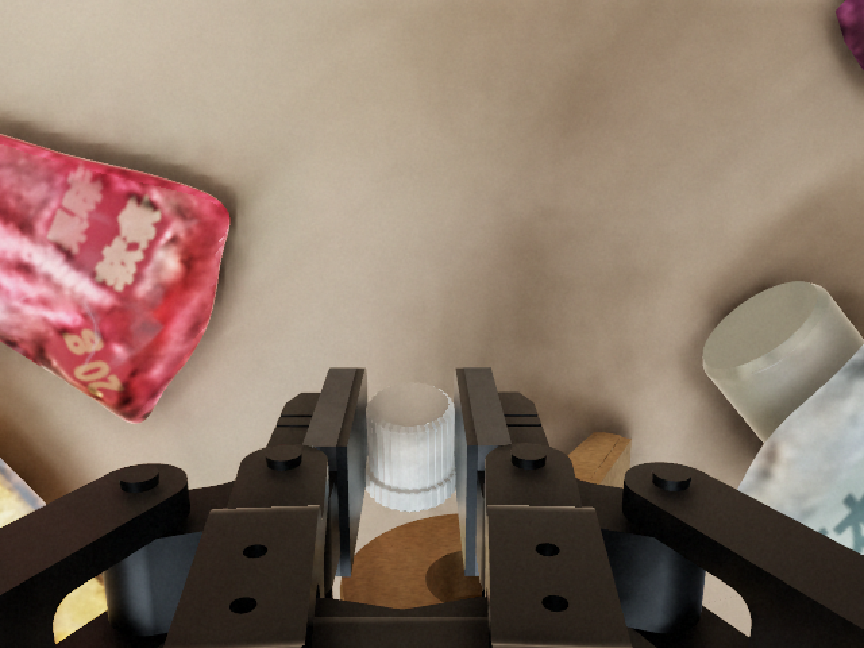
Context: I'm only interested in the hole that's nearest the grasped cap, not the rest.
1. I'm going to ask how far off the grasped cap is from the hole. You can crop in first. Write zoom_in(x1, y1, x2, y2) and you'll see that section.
zoom_in(180, 198, 630, 648)
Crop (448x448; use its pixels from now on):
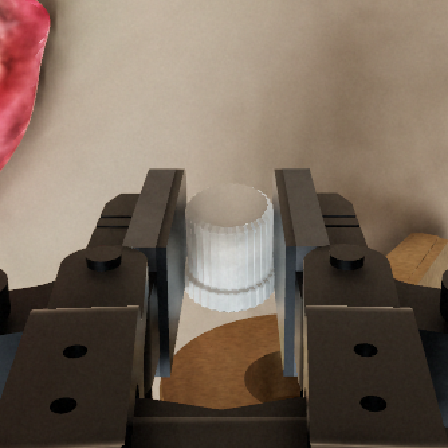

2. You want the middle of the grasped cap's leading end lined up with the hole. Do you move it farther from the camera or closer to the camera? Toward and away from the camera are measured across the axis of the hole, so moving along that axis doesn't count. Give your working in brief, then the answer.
Leading end at (230, 282), hole at (300, 378)
Gap along the axis ≈ 19.1 mm
Pushed straight in, it lands at (231, 371)
Its miss has a component of 6.4 px farther from the camera
Scale that way ≈ 2.78 px/mm
Offset = 6.4 / 2.78 = 2.3 mm
=> closer

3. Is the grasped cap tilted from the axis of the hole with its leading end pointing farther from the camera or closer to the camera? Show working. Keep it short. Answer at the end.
Leading end at (230, 282)
10 mm back along its center line: (230, 240)
If it were straight, that would be at (229, 234)
The difference has a component of 4.9 px closer to the camera
At about 2.07 px/mm, that's 4.9 / 2.07 = 2.4 mm
Its back end leans asin(2.4 / 10) = 14° that way, so its leading end points farther from the camera
=> farther

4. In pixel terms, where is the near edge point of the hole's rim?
(302, 411)

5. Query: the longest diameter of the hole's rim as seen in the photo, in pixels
112 px

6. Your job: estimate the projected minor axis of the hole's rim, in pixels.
62 px

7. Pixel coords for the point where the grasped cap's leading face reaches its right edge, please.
(278, 283)

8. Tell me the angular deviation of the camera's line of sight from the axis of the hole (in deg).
58 degrees

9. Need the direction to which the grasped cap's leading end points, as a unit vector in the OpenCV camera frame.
[-0.01, 0.88, 0.48]
